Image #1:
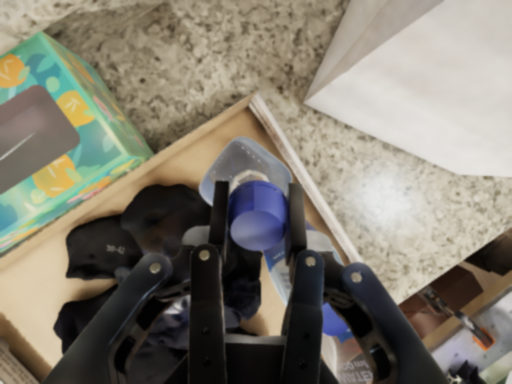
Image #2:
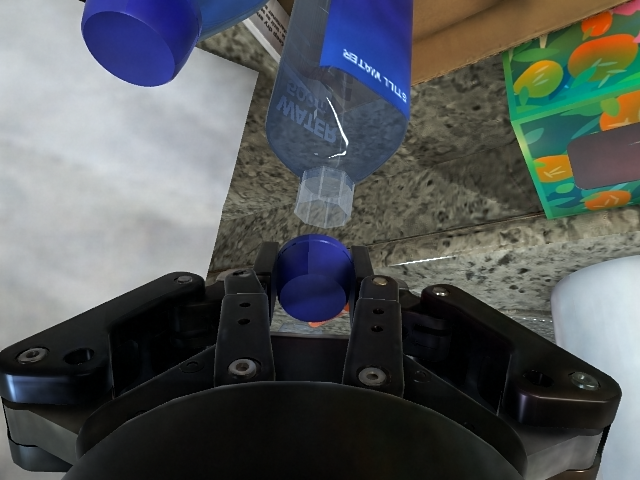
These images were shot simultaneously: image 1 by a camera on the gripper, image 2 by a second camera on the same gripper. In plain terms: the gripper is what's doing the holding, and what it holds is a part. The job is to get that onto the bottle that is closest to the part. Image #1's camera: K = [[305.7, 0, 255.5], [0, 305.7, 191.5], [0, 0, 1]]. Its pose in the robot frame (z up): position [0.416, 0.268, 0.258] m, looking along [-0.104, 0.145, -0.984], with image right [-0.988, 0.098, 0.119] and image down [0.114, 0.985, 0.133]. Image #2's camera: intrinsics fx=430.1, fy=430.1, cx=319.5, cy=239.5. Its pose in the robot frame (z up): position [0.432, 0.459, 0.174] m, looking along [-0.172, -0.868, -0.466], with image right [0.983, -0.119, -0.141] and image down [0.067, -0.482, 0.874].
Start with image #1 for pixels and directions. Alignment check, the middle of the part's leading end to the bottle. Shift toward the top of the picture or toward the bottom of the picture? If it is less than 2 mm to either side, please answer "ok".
Up
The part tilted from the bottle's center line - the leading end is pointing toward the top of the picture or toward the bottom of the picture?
Up
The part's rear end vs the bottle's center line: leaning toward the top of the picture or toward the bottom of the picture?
Down
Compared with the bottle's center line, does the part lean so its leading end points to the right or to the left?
Right
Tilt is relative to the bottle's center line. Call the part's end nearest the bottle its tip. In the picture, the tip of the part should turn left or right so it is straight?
left
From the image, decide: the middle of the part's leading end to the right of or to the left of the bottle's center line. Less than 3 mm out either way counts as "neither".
neither
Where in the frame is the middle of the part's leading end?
(257, 204)
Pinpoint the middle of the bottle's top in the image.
(253, 192)
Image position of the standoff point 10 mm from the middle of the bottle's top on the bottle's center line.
(254, 195)
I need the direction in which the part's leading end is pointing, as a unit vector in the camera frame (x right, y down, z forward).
[0.01, -0.55, 0.83]
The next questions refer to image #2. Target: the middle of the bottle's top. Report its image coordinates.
(321, 213)
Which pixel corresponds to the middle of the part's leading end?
(314, 263)
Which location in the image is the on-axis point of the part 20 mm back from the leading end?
(312, 296)
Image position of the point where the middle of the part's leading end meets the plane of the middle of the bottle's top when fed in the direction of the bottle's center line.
(322, 210)
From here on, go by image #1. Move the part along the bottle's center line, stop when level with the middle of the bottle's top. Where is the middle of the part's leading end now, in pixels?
(252, 197)
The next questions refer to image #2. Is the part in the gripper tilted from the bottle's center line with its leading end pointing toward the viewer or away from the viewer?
Away
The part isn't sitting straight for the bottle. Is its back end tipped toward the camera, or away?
Toward
